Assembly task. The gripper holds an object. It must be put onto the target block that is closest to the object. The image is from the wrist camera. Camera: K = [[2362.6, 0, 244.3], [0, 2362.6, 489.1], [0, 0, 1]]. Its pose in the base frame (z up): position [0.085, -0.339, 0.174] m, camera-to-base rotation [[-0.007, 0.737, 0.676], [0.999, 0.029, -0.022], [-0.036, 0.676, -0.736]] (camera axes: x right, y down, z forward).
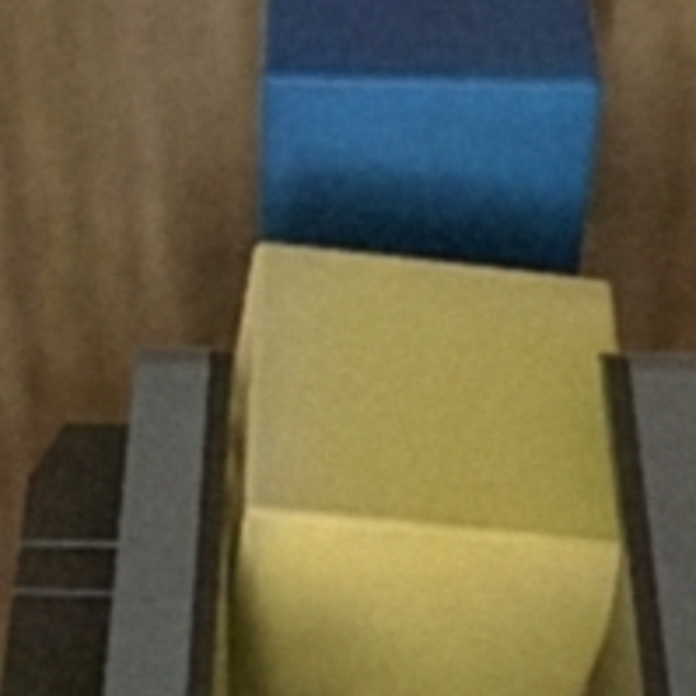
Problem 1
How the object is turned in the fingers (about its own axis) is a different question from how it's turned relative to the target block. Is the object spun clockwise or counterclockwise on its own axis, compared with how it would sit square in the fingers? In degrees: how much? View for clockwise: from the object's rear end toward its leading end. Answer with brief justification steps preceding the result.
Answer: Across its leading end, its midline runs from (233, 362) to (572, 399)
Square in the fingers, that would run from (232, 378) to (575, 383)
So it's rolled about 8° clockwise
So: clockwise, 8°
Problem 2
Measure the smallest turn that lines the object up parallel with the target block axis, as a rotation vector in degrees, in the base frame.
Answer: [0, -6, 0]
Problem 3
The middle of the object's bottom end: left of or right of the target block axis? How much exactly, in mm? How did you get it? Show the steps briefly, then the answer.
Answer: Leading end at (403, 380), target block at (422, 219)
Gap along the axis ≈ 11.2 mm
Pushed straight on, it lands at (401, 290)
Its miss has a component of 22.7 px left
Scale that way ≈ 12.85 px/mm
Offset = 22.7 / 12.85 = 1.8 mm
So: left, 1.8 mm
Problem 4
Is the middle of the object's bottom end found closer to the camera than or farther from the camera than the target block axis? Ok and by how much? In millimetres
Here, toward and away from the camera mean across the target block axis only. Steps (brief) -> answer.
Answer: Leading end at (403, 380), target block at (422, 219)
Gap along the axis ≈ 11.2 mm
Pushed straight on, it lands at (401, 290)
Its miss has a component of 70.4 px farther from the camera
Scale that way ≈ 10.3 px/mm
Offset = 70.4 / 10.3 = 6.8 mm
So: farther, 6.8 mm
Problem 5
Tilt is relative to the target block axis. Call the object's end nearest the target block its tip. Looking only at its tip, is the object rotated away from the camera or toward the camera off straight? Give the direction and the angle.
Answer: Toward the camera, 6°
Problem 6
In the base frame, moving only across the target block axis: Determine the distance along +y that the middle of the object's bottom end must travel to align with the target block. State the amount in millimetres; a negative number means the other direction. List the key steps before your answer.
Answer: Move right ≈ 1.8 mm, along [-0.08, 1.00, 0.00]
Move farther from the camera ≈ -6.8 mm, along [1.00, 0.08, 0.00]
y: 1.8 × 1.0 + -6.8 × 0.08 = 1.3 mm
So: +1.3
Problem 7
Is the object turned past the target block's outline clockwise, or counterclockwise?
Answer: clockwise
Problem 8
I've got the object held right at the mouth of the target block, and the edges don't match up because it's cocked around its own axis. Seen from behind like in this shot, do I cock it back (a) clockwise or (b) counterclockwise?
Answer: b
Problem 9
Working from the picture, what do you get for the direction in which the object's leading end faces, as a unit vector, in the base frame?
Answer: [-0.11, -0.01, -0.99]
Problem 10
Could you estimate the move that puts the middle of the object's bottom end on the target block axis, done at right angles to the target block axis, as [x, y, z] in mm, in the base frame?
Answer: [-6.9, 1.2, 0.0]
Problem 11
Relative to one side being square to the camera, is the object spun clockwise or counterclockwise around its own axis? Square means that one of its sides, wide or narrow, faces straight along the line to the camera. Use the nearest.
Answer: clockwise
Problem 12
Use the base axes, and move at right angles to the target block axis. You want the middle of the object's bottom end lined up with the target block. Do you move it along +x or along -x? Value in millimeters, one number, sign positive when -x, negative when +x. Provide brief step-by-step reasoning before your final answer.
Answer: Move right ≈ 1.8 mm, along [-0.08, 1.00, 0.00]
Move farther from the camera ≈ -6.8 mm, along [1.00, 0.08, 0.00]
x: 1.8 × -0.08 + -6.8 × 1.0 = -6.9 mm
So: +6.9
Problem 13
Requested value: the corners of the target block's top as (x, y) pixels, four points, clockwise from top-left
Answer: (258, 73), (607, 82), (572, 351), (255, 342)
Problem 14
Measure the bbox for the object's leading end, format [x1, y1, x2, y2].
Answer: [214, 236, 612, 509]
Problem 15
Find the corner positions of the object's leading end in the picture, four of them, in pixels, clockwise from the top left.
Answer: (255, 236), (612, 276), (535, 509), (214, 475)
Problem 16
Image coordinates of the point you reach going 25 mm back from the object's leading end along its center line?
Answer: (408, 643)
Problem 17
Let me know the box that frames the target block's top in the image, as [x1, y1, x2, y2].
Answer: [255, 73, 607, 351]
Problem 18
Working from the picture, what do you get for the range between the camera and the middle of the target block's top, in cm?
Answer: 18.4 cm
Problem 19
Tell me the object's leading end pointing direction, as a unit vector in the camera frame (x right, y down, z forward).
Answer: [0.03, -0.75, 0.66]
